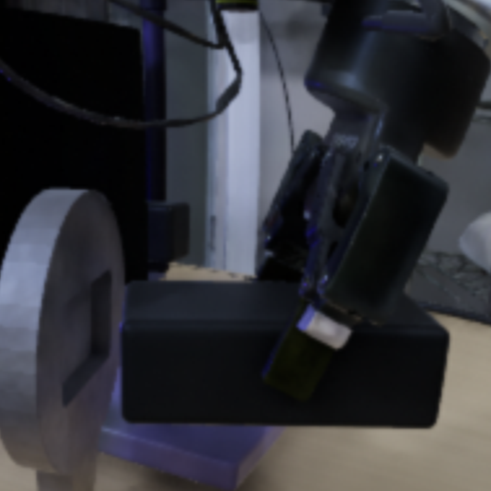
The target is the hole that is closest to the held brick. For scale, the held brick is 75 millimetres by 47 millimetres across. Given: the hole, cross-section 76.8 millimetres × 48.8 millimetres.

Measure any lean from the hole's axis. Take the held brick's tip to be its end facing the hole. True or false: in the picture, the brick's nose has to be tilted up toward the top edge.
True

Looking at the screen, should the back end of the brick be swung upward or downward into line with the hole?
downward

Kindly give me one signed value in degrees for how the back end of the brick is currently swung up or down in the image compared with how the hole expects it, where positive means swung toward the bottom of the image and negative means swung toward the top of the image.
-6°

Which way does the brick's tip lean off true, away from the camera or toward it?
Toward

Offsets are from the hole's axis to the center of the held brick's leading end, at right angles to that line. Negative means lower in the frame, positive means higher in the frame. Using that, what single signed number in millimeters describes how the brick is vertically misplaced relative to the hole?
-4.3 mm

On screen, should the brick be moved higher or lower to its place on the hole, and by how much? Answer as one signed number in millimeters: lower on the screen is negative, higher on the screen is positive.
+4.3 mm

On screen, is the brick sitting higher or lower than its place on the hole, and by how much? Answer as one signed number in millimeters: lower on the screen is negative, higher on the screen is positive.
-4.3 mm
